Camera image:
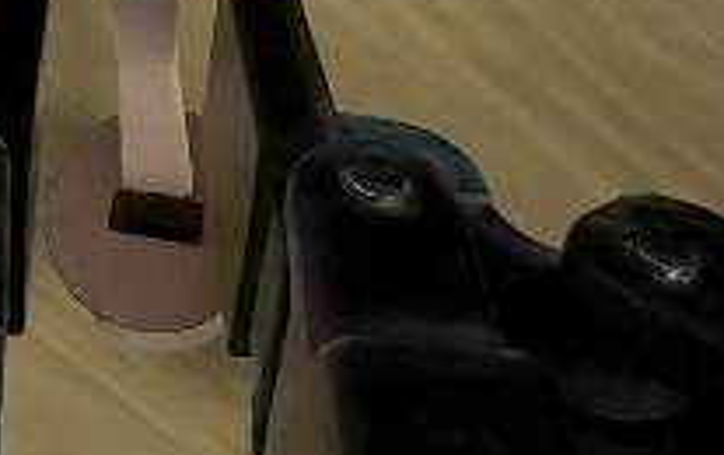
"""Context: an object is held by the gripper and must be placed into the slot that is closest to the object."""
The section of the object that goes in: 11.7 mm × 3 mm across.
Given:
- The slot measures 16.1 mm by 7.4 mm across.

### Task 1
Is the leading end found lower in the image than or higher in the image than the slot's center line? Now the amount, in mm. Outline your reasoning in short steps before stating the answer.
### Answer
Leading end at x=157, y=184, slot at x=156, y=216
Gap along the axis ≈ 4.8 mm
Pushed straight in, it lands at x=158, y=190
Its miss has a component of 26.3 px toward the top of the picture
Scale that way ≈ 5.81 px/mm
Offset = 26.3 / 5.81 = 4.5 mm
Final answer: 4.5 mm higher
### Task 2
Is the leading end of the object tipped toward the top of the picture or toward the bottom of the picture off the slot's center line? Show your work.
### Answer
Leading end at x=157, y=184
50 mm back along its center line: x=150, y=90
If it were straight, that would be at x=146, y=111
The difference has a component of 21.1 px toward the top of the picture
At about 7.43 px/mm, that's 21.1 / 7.43 = 2.8 mm
Its rear end leans asin(2.8 / 50) = 3° that way, so its leading end points toward the bottom of the picture
Final answer: Down
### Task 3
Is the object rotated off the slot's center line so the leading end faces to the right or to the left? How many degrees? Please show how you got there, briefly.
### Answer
Leading end at x=157, y=184
50 mm back along its center line: x=150, y=90
If it were straight, that would be at x=146, y=111
The difference has a component of 3.8 px to the right
At about 7.67 px/mm, that's 3.8 / 7.67 = 0.5 mm
Its rear end leans asin(0.5 / 50) = 1° that way, so its leading end points to the left
Final answer: 1 deg left
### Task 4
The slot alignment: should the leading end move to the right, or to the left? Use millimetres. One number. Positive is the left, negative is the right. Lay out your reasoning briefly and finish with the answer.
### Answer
Leading end at x=157, y=184, slot at x=156, y=216
Gap along the axis ≈ 4.8 mm
Pushed straight in, it lands at x=158, y=190
Its miss has a component of 1.9 px to the right
Scale that way ≈ 5.85 px/mm
Offset = 1.9 / 5.85 = 0.3 mm
Final answer: 0.3
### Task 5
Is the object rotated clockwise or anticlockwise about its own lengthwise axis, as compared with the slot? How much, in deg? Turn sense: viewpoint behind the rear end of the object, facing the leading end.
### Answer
1 deg anticlockwise
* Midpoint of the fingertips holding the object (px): x=131, y=34
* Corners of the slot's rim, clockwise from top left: x=114, y=187, x=207, y=203, x=200, y=246, x=106, y=229
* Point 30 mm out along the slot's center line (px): x=150, y=182
